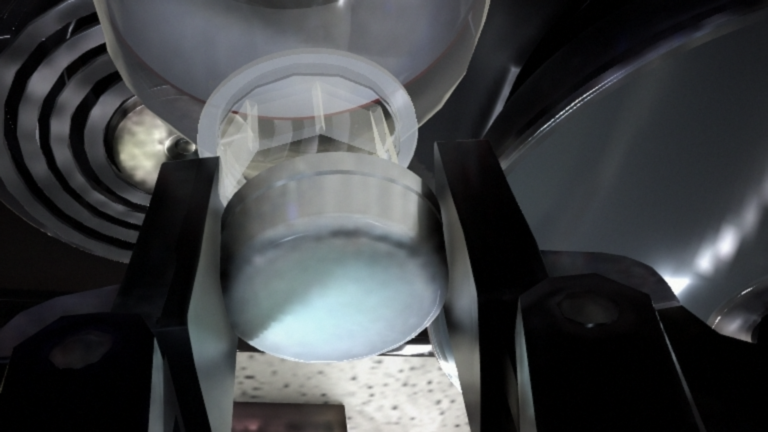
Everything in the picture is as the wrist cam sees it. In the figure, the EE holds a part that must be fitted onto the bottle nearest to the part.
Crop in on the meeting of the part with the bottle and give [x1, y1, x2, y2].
[210, 10, 610, 410]
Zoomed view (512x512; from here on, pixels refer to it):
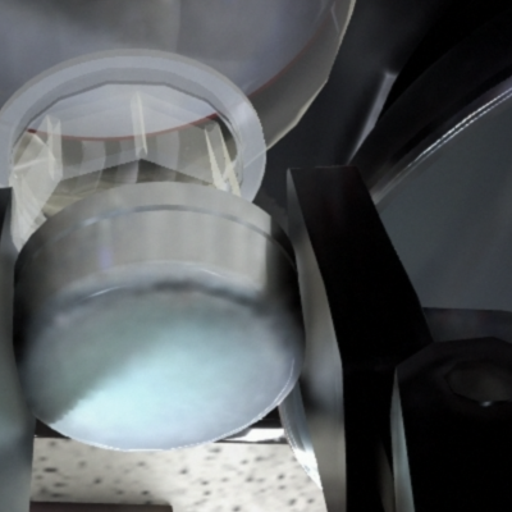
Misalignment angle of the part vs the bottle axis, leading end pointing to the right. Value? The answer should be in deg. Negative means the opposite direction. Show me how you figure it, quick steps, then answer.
Leading end at [155, 282]
10 mm back along its center line: [161, 362]
If it were straight, that would be at [164, 362]
The difference has a component of 2.8 px to the left
At about 10.76 px/mm, that's 2.8 / 10.76 = 0.3 mm
Its rear end leans asin(0.3 / 10) = 2° that way, so its leading end points to the right
Final answer: 2
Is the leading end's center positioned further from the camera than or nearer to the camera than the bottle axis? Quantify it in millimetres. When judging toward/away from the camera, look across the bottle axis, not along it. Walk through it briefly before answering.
Leading end at [155, 282], bottle at [130, 237]
Gap along the axis ≈ 1.5 mm
Pushed straight on, it lands at [153, 271]
Its miss has a component of 36.4 px further from the camera
Scale that way ≈ 6.98 px/mm
Offset = 36.4 / 6.98 = 5.2 mm
Final answer: Further, 5.2 mm
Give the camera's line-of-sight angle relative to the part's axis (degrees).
49°
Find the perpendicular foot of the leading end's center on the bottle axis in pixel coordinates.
[131, 248]
